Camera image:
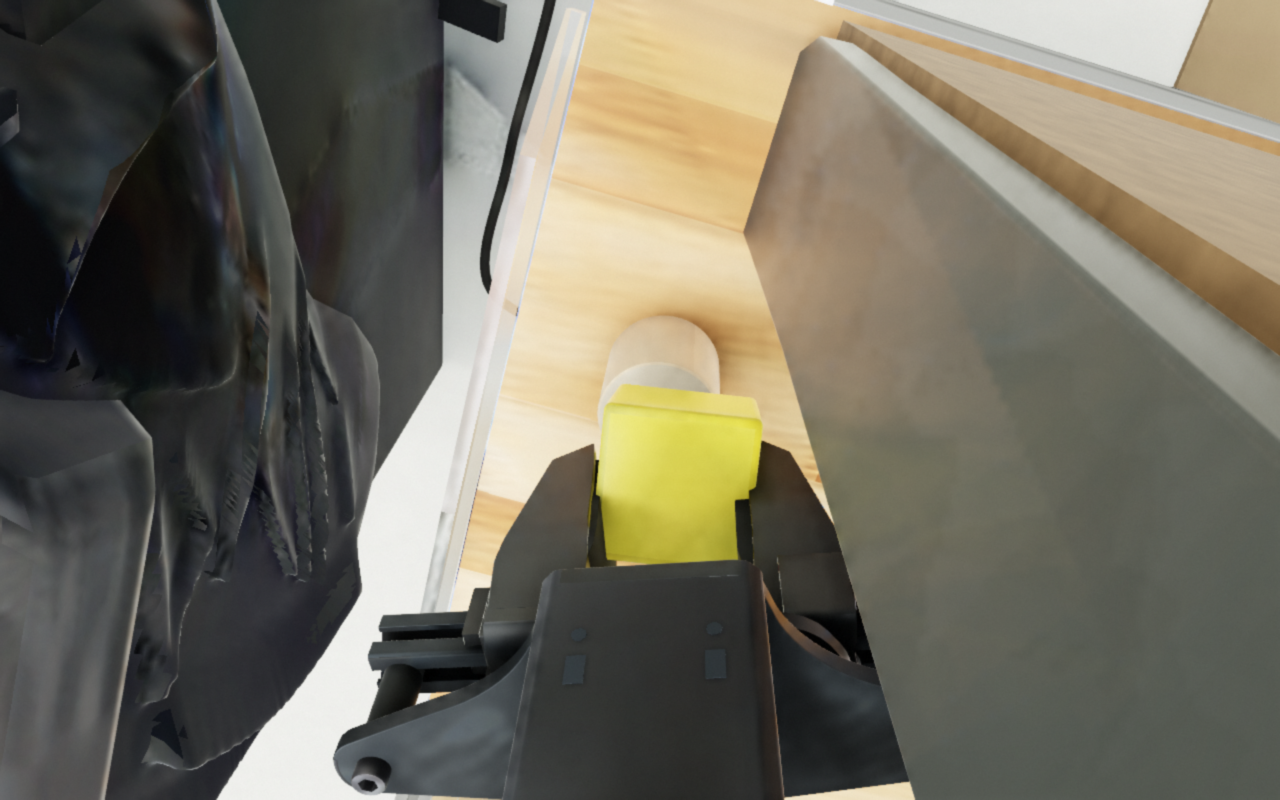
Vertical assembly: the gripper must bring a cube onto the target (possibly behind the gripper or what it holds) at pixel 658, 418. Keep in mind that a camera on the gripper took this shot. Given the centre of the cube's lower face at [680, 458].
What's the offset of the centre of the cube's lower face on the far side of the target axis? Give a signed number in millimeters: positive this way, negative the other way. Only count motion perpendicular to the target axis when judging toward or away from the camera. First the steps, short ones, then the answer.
Leading end at [680, 458], target at [658, 418]
Gap along the axis ≈ 20.3 mm
Pushed straight on, it lands at [682, 414]
Its miss has a component of 6.4 px nearer to the camera
Scale that way ≈ 3.81 px/mm
Offset = 6.4 / 3.81 = 1.7 mm
Final answer: -1.7

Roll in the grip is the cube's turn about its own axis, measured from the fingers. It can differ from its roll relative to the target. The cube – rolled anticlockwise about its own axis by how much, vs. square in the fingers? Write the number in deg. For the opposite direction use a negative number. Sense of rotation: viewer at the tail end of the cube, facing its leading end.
-10

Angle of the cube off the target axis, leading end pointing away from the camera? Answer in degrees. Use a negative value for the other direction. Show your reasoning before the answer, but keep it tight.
If it were straight, the cube would be seen about 30° from end-on
It's seen about 13° from end-on
Its tail end leans 30 - 13 = 17° nearer to the camera, so its leading end points further from the camera
Final answer: +17

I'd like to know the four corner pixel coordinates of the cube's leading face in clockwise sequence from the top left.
[619, 382], [757, 397], [740, 533], [606, 517]

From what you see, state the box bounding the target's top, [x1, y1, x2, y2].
[597, 362, 720, 471]

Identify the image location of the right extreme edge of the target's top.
[720, 423]
